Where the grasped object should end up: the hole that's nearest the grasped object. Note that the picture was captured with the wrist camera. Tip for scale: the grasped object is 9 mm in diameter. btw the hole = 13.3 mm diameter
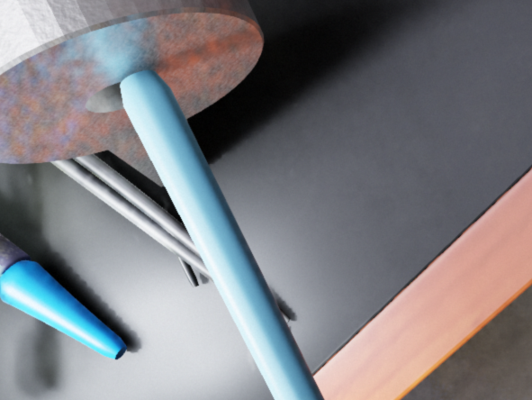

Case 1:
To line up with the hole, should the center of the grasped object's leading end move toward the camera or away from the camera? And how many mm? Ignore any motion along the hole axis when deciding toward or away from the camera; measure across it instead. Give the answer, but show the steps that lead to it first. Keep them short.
Leading end at [138, 79], hole at [121, 96]
Gap along the axis ≈ 0.9 mm
Pushed straight in, it lands at [136, 75]
Its miss has a component of 14.7 px toward the camera
Scale that way ≈ 2.06 px/mm
Offset = 14.7 / 2.06 = 7.1 mm
Answer: Away, 7.1 mm
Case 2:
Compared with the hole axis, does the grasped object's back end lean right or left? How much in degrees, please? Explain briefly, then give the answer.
Leading end at [138, 79]
50 mm back along its center line: [262, 326]
If it were straight, that would be at [259, 327]
The difference has a component of 3.9 px right
At about 5.39 px/mm, that's 3.9 / 5.39 = 0.7 mm
Its back end leans asin(0.7 / 50) = 1° that way, so its leading end points left
Answer: Right, 1°
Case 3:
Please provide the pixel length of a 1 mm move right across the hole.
5.4
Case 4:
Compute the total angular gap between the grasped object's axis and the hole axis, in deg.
1°
